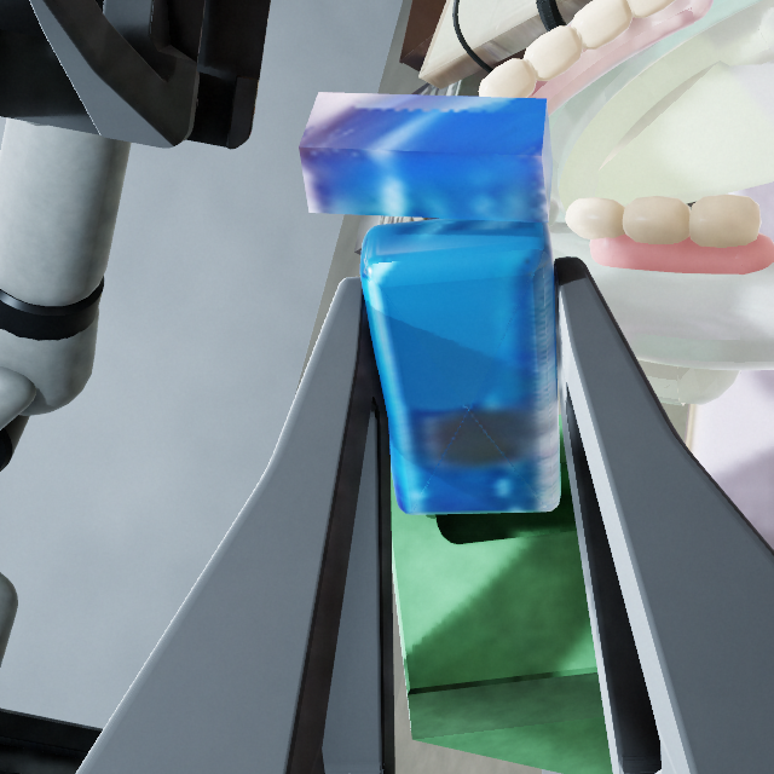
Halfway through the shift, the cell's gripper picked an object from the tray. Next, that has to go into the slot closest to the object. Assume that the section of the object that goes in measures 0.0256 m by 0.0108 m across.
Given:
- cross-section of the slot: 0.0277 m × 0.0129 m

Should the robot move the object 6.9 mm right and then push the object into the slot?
Not yet. Twist the object 7.7 deg counterclockwise, as seen from its tail end. Then make that move, and push it straight in.
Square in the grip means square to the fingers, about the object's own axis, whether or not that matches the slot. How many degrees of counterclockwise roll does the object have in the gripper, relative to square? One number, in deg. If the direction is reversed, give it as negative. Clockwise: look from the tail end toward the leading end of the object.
-1.4
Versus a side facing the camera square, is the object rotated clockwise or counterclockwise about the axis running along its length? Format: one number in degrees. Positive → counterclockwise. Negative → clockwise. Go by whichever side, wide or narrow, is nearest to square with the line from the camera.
1.2
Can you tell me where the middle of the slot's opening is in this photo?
[520, 501]
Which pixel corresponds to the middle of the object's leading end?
[477, 492]
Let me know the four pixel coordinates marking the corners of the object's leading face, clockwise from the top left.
[400, 470], [553, 468], [558, 517], [398, 519]
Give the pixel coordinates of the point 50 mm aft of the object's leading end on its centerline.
[475, 256]
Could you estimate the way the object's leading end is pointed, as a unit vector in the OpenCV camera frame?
[0.08, 0.64, 0.76]
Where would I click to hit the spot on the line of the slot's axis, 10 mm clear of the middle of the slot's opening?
[524, 465]
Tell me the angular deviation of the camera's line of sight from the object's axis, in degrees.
33.3 deg
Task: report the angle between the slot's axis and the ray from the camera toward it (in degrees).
32.6 deg
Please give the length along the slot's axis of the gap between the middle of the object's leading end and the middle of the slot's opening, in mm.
2.0 mm
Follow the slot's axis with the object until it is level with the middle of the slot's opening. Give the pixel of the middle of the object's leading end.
[477, 499]
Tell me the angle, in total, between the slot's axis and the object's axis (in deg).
1.4 deg
